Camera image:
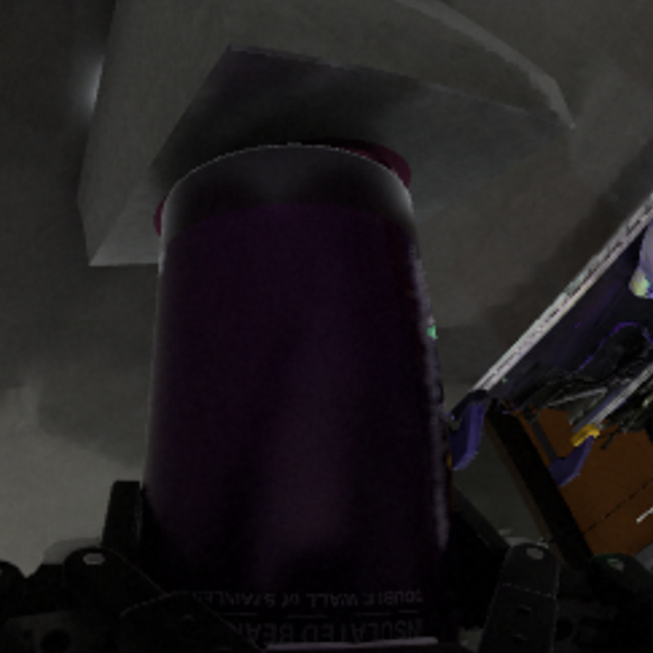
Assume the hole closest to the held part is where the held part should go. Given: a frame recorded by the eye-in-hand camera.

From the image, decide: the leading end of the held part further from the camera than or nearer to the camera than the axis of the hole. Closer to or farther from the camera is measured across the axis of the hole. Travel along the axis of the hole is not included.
Nearer

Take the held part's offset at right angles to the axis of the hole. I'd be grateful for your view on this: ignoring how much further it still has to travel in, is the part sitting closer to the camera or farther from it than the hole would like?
closer

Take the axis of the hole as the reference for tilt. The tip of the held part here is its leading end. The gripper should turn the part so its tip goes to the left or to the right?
So the tip goes to the left.

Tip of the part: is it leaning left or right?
Right.

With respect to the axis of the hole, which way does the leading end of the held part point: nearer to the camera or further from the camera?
Further

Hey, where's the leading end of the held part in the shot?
(287, 211)

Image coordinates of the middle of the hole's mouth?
(284, 205)

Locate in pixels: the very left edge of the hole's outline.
(172, 231)

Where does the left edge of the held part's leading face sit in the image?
(168, 223)

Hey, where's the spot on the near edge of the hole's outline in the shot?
(270, 153)

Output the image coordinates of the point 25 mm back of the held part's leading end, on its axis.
(292, 296)

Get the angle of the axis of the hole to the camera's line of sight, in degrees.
67

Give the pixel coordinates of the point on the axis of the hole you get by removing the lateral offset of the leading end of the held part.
(291, 236)

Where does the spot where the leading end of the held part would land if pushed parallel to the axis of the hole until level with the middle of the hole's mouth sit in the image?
(278, 177)

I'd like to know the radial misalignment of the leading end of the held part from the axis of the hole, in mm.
20
